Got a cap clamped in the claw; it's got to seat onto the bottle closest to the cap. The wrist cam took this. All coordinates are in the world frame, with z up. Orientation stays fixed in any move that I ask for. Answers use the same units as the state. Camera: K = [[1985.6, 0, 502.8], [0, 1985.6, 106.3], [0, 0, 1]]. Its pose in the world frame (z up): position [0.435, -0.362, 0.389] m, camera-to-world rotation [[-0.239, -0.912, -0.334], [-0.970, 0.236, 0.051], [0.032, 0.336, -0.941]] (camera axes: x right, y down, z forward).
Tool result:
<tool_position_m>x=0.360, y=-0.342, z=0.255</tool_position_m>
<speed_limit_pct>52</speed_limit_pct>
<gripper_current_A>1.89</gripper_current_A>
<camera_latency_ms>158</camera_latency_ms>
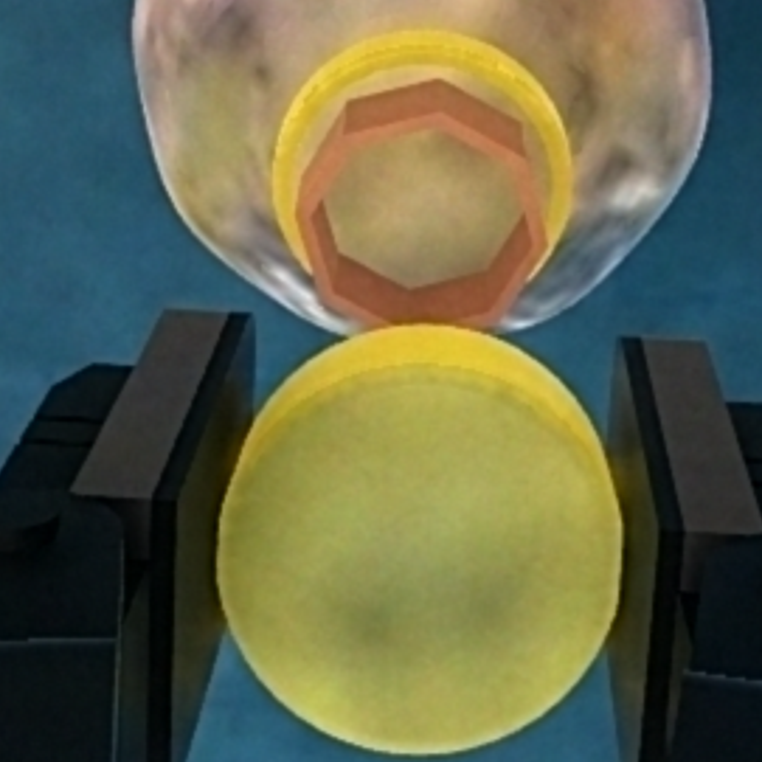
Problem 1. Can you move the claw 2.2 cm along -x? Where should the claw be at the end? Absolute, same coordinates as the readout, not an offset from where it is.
x=0.338, y=-0.342, z=0.255
